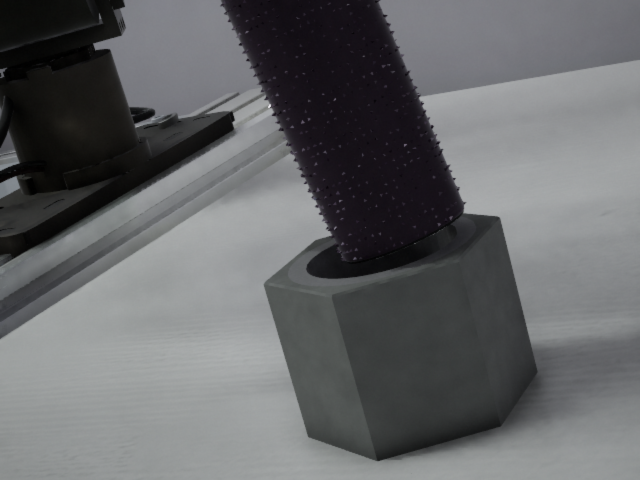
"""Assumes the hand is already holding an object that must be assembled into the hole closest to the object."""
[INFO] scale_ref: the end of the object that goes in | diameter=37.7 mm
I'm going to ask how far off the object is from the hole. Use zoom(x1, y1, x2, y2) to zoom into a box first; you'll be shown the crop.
zoom(240, 0, 610, 370)
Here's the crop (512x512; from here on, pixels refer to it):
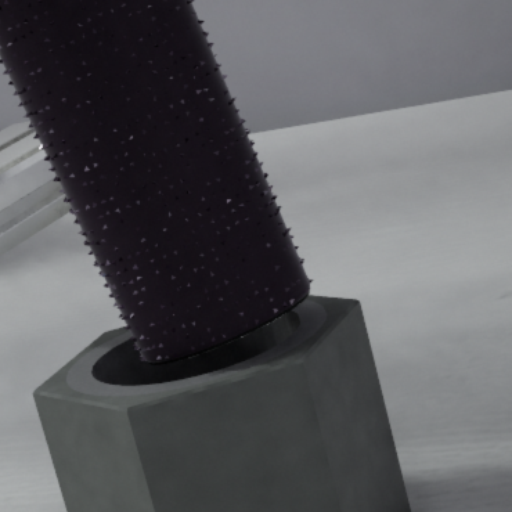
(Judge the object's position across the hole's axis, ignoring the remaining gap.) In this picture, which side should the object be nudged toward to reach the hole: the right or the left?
It should be nudged toward the left.
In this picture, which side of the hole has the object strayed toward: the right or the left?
It has strayed toward the right.
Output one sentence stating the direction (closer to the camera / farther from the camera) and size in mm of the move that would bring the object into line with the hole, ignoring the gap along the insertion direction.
Move it 6 mm farther from the camera.
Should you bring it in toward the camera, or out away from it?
Out away from it
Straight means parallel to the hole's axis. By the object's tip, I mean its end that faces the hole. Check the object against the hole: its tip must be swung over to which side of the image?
Left
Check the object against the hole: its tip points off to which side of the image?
Right
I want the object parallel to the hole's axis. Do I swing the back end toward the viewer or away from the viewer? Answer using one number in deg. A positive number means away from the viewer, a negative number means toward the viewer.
-6
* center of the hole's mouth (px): (195, 344)
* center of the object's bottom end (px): (229, 327)
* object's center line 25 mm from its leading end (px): (175, 208)
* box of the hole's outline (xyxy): [91, 306, 299, 385]
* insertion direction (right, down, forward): [0.26, 0.93, 0.25]
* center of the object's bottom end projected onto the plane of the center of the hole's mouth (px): (233, 343)
